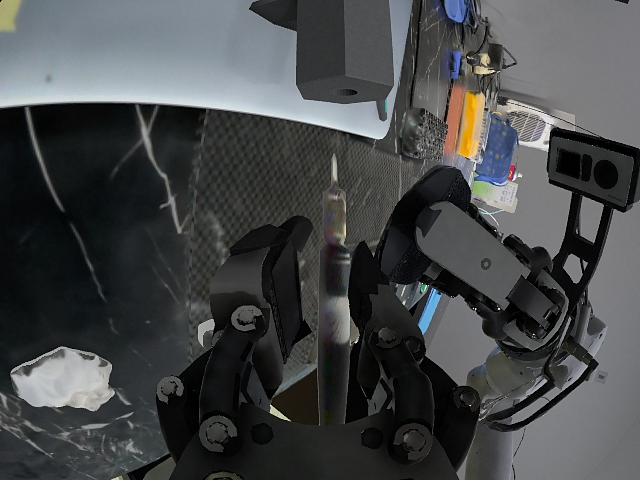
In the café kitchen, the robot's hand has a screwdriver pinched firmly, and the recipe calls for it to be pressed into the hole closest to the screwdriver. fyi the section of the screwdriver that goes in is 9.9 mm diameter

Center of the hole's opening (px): (344, 92)
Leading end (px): (334, 152)
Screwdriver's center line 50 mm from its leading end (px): (334, 265)
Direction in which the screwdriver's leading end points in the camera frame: [0.00, -1.00, 0.07]
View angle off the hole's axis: 74 degrees
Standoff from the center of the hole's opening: 26.9 mm
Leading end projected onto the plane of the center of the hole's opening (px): (333, 95)
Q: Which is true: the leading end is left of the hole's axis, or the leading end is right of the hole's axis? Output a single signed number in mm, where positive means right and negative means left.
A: -4.9
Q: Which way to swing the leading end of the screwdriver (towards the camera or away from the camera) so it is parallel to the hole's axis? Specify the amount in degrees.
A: Towards, 17 degrees
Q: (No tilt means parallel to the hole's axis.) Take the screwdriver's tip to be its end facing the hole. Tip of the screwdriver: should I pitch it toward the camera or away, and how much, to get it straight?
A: Toward, 17°
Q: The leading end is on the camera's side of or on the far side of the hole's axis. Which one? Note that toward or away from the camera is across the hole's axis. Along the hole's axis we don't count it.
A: Far side
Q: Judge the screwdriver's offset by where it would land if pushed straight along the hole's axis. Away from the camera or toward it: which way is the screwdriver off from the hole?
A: away
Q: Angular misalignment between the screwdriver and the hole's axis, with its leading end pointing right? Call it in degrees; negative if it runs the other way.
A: -1
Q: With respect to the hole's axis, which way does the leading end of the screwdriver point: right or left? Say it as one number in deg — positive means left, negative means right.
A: 1
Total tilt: 17 degrees
